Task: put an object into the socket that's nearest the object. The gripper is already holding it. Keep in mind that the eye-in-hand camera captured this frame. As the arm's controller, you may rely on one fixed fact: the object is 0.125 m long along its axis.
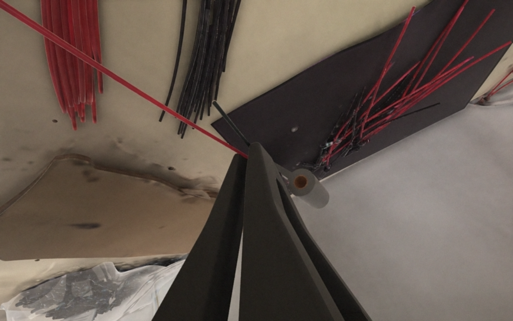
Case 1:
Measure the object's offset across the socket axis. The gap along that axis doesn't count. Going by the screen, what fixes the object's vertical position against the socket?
Bring it higher
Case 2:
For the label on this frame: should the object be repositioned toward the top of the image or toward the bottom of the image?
Top
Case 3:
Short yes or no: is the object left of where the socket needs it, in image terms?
Yes
